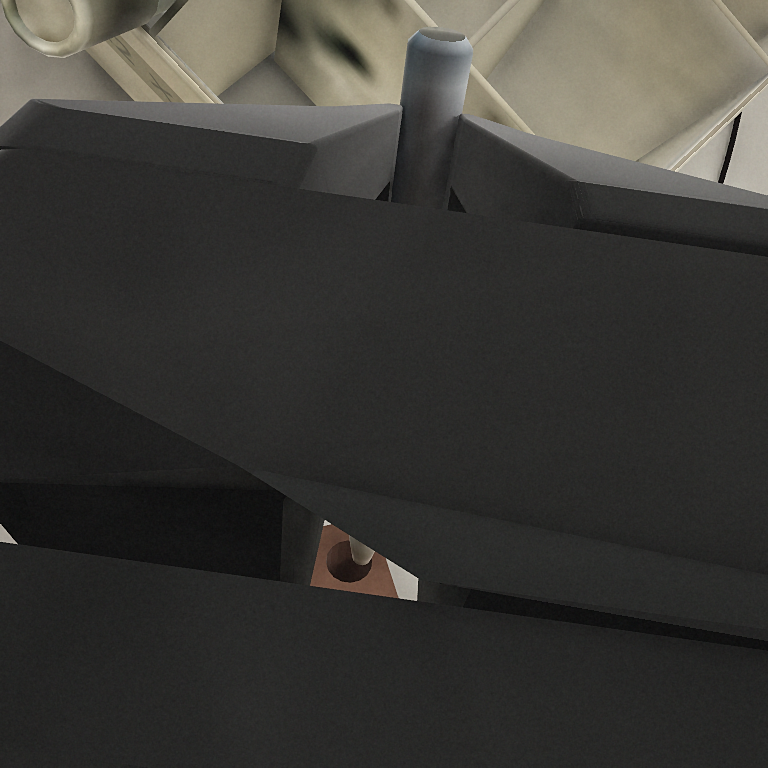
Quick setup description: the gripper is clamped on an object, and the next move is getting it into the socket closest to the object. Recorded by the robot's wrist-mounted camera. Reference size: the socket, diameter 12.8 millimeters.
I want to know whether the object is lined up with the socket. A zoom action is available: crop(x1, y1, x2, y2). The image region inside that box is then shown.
crop(300, 510, 410, 620)
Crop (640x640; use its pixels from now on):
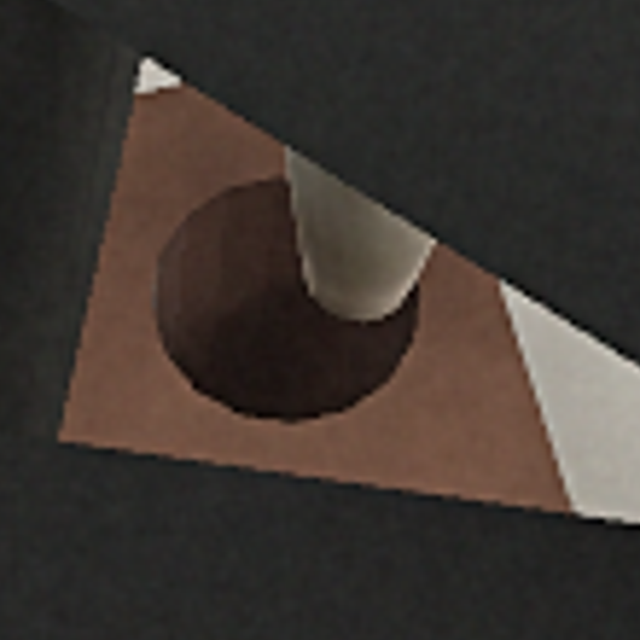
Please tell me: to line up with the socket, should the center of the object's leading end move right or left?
Left
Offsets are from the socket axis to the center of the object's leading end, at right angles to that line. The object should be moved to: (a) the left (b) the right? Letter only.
a
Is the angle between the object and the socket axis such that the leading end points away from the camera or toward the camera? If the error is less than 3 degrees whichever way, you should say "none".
Toward
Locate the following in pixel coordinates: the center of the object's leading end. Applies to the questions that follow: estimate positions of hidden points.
(358, 274)
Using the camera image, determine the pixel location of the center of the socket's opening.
(286, 297)
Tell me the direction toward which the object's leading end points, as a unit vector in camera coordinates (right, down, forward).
[-0.11, 0.73, 0.67]
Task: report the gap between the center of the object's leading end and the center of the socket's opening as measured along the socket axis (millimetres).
3.2
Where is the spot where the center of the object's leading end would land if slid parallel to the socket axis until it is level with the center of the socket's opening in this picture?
(353, 306)
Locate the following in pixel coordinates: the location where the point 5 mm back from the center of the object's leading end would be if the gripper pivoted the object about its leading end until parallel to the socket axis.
(366, 222)
